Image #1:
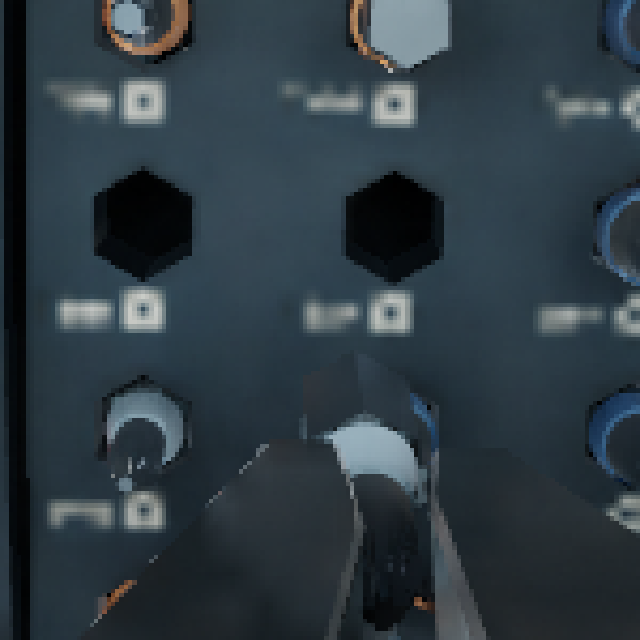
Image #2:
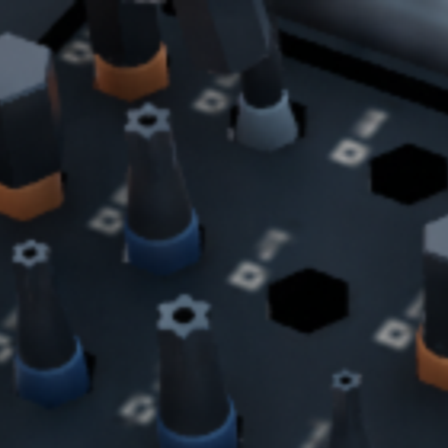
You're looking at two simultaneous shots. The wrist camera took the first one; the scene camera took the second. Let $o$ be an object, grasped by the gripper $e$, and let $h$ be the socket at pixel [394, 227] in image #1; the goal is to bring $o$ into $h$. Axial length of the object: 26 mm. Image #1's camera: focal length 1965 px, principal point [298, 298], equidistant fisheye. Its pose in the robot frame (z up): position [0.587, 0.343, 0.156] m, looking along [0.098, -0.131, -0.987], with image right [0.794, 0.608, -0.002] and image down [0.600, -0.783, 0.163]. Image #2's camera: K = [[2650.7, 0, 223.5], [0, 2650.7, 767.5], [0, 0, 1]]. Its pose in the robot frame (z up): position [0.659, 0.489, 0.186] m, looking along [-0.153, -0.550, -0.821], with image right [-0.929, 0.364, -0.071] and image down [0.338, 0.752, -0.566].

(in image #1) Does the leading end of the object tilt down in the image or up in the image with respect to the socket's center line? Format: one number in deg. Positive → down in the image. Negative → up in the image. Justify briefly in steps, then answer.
Leading end at [352, 401]
20 mm back along its center line: [375, 560]
If it were straight, that would be at [362, 486]
The difference has a component of 76.7 px down in the image
At about 18.7 px/mm, that's 76.7 / 18.7 = 4.1 mm
Its back end leans asin(4.1 / 20) = 12° that way, so its leading end points up in the image
=> -12
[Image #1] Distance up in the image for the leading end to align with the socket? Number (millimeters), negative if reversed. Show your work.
Leading end at [352, 401], socket at [394, 227]
Gap along the axis ≈ 22.0 mm
Pushed straight in, it lands at [345, 336]
Its miss has a component of 108.8 px down in the image
Scale that way ≈ 13.81 px/mm
Offset = 108.8 / 13.81 = 7.9 mm
=> 7.9
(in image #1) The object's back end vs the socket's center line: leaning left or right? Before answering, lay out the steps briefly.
Leading end at [352, 401]
20 mm back along its center line: [375, 560]
If it were straight, that would be at [362, 486]
The difference has a component of 14.2 px right
At about 19.48 px/mm, that's 14.2 / 19.48 = 0.7 mm
Its back end leans asin(0.7 / 20) = 2° that way, so its leading end points left
=> right
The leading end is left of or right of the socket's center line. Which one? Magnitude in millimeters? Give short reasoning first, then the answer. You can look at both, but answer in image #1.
Leading end at [352, 401], socket at [394, 227]
Gap along the axis ≈ 22.0 mm
Pushed straight in, it lands at [345, 336]
Its miss has a component of 49.2 px left
Scale that way ≈ 13.97 px/mm
Offset = 49.2 / 13.97 = 3.5 mm
=> left, 3.5 mm
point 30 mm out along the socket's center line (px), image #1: [419, 295]
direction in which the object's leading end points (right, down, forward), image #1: [-0.03, -0.36, 0.93]
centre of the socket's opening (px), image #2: [307, 301]
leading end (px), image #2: [234, 53]
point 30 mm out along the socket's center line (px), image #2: [290, 29]
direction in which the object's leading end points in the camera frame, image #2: [0.26, 0.61, 0.75]
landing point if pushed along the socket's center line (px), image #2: [251, 246]
